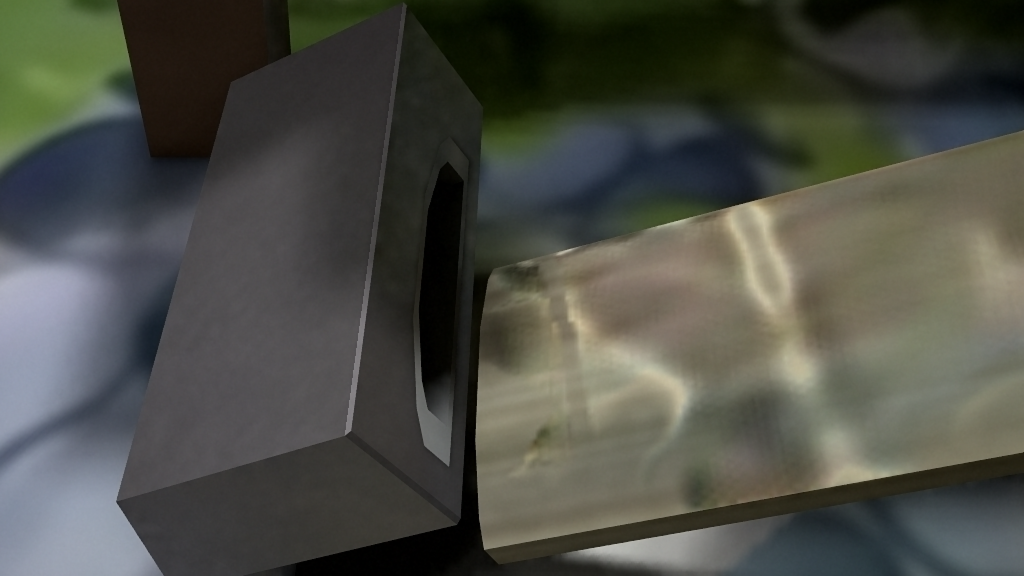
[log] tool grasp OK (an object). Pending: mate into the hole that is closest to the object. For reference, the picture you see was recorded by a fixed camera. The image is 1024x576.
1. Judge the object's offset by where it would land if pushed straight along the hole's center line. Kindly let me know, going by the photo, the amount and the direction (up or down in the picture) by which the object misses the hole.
Down, 18.9 mm
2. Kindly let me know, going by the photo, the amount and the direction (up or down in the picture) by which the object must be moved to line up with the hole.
Up, 18.9 mm
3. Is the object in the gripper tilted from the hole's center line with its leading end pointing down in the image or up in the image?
Up
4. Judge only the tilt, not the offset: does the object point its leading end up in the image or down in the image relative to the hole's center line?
Up
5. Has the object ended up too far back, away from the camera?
No
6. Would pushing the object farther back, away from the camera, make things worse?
No
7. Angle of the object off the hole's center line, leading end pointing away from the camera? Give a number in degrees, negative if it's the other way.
-4
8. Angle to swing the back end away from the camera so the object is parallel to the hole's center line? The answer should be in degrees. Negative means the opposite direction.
-4
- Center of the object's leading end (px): (490, 397)
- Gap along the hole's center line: 4.9 mm
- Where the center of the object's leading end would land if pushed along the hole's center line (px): (460, 406)
